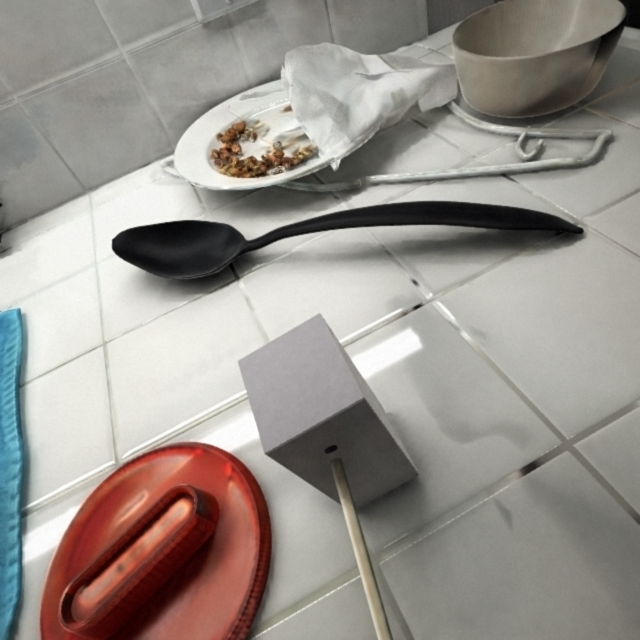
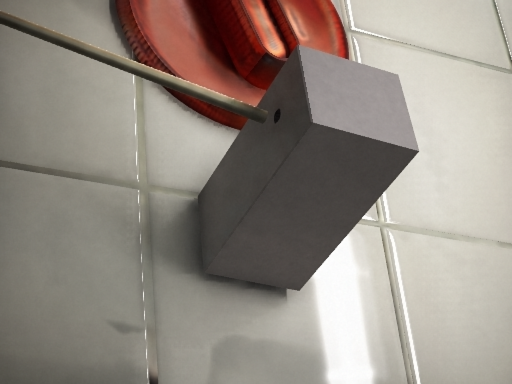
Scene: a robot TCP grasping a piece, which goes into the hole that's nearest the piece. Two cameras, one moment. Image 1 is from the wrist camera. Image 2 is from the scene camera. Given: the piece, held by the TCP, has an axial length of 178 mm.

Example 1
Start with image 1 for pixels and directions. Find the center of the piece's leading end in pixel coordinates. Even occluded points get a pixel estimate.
x=335, y=461
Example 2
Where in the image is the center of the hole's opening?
x=331, y=449
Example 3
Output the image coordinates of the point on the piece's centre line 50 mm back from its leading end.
x=381, y=625
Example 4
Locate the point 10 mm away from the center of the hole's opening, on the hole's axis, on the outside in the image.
x=341, y=474
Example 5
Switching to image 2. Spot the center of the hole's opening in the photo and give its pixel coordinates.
x=277, y=115
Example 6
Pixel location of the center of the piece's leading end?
x=264, y=117
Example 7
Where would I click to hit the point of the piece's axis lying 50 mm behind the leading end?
x=133, y=67
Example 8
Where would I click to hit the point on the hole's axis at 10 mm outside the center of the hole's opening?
x=251, y=109
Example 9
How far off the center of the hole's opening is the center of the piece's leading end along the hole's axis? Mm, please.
4 mm
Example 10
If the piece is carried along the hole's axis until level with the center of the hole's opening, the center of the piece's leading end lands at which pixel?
x=273, y=119
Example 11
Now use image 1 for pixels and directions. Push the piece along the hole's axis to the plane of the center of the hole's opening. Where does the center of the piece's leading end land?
x=332, y=452
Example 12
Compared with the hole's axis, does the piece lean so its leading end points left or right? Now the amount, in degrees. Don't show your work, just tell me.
Right, 7 degrees
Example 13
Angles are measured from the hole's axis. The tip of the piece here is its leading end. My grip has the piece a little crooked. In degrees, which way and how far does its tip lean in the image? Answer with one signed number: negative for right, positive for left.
-7°
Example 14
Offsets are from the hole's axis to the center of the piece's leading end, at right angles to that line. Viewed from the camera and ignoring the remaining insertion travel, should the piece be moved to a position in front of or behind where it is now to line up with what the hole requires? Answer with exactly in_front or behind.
in_front
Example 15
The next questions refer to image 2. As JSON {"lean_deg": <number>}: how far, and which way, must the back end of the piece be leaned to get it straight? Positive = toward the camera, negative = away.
{"lean_deg": 4}
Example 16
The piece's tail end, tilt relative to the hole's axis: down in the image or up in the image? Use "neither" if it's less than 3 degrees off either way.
Up
